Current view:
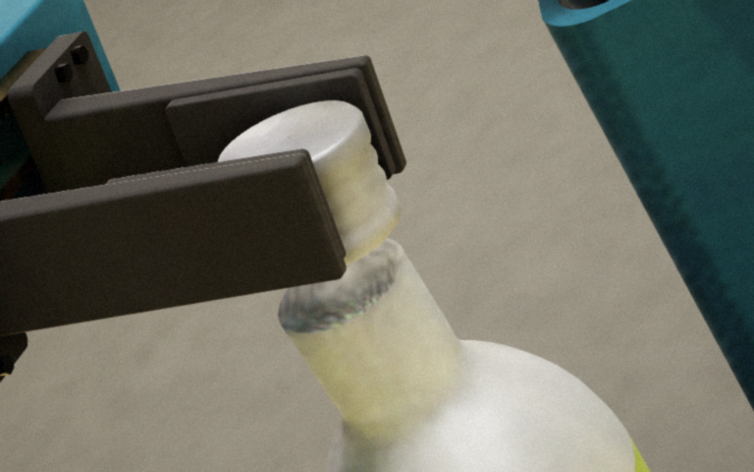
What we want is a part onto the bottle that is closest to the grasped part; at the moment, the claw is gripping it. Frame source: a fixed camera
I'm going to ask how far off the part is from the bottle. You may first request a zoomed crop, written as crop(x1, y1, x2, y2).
crop(210, 100, 530, 420)
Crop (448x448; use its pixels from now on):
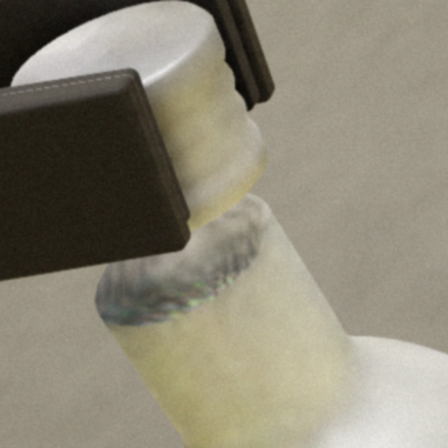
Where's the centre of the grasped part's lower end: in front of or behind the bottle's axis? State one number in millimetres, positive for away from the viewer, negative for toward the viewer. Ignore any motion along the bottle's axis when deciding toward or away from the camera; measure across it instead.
-1.4
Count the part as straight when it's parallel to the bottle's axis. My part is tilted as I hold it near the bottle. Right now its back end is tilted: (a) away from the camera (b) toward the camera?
a
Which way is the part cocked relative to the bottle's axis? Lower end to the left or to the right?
left
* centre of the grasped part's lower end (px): (169, 197)
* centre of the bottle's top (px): (183, 259)
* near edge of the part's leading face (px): (195, 235)
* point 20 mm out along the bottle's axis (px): (111, 147)
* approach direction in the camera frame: [0.46, 0.74, 0.48]
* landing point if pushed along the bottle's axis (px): (203, 252)
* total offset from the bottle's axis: 3.2 mm
